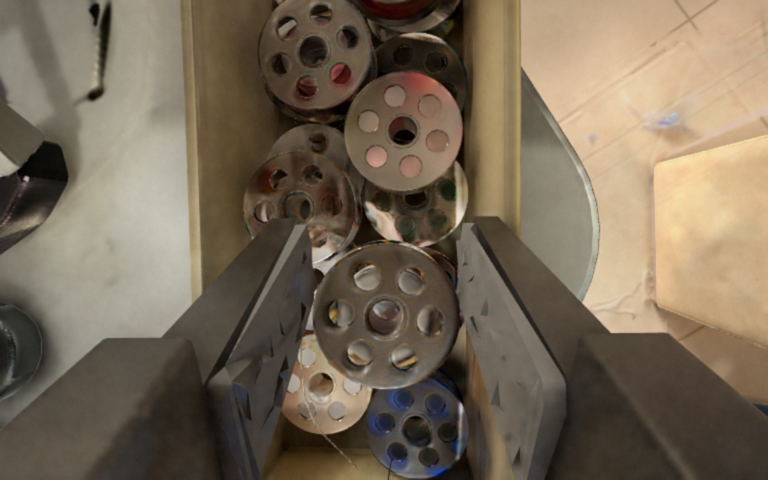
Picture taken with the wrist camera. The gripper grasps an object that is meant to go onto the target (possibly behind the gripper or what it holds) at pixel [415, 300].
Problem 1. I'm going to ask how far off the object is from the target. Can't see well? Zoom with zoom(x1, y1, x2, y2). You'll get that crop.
zoom(260, 140, 560, 440)
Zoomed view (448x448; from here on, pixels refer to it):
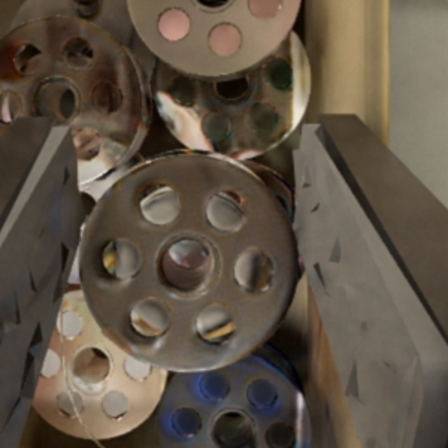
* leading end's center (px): (189, 244)
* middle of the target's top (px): (231, 239)
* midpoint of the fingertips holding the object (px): (187, 179)
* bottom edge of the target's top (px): (231, 318)
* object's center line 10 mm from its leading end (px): (188, 263)
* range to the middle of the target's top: 10.1 cm
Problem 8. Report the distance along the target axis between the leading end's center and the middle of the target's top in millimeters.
Can't tell exactly from nearly end-on: probably 10 to 21 mm. A look from the side would help.
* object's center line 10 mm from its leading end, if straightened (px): (183, 260)
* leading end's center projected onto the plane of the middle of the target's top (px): (197, 224)
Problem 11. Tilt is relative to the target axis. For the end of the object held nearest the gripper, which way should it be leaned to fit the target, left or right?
left
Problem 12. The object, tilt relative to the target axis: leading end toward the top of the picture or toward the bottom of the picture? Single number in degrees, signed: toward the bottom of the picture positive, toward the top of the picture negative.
-2
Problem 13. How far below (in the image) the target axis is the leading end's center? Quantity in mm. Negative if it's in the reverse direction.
-2
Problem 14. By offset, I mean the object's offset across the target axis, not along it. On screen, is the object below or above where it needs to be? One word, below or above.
above
